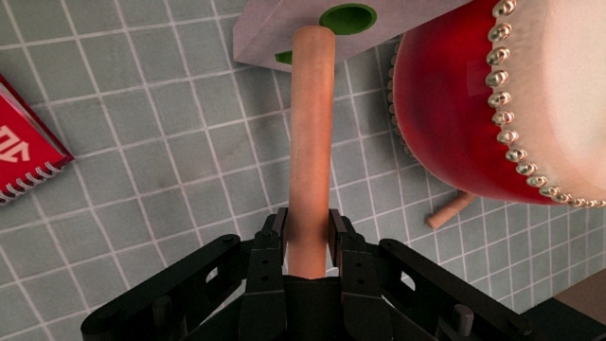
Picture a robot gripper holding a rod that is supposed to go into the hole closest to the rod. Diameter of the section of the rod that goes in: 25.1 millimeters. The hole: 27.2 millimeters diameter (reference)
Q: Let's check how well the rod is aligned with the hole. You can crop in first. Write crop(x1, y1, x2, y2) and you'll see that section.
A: crop(180, 0, 400, 220)
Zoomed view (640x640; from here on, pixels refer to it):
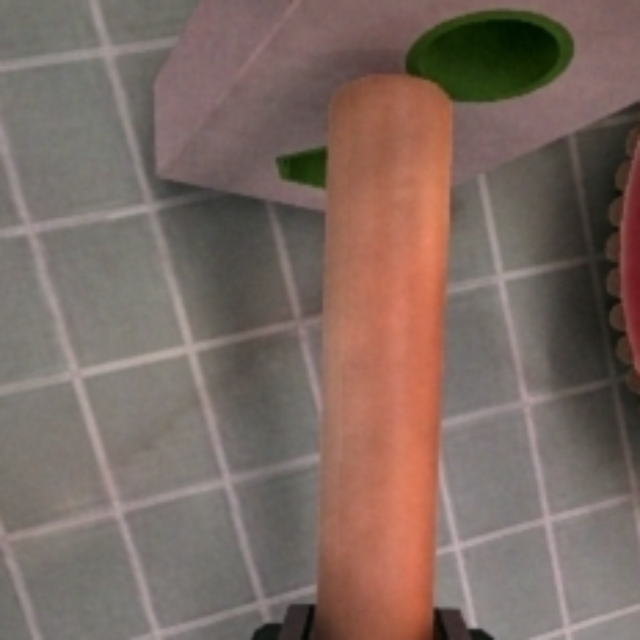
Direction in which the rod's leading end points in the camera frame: [0.02, -0.98, -0.21]
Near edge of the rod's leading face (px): (386, 68)
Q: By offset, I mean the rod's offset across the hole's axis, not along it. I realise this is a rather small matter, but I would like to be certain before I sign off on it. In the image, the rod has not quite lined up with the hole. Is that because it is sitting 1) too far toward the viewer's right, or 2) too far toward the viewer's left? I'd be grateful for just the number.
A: 2
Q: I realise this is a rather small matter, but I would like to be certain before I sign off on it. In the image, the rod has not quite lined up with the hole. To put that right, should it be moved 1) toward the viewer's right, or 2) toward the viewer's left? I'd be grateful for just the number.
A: 1
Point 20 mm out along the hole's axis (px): (483, 169)
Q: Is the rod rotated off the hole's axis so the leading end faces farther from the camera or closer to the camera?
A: Closer
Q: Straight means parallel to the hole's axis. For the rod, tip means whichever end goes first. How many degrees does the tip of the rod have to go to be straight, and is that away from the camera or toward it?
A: 5°, away from the camera
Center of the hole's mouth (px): (487, 62)
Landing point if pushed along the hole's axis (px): (391, 62)
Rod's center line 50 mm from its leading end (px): (382, 352)
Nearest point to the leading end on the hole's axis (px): (486, 95)
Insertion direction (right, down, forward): [0.01, -0.99, -0.13]
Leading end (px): (390, 95)
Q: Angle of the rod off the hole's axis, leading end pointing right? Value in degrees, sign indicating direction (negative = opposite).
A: +1
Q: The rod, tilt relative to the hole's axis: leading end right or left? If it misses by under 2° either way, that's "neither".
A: neither
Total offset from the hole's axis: 19.0 mm
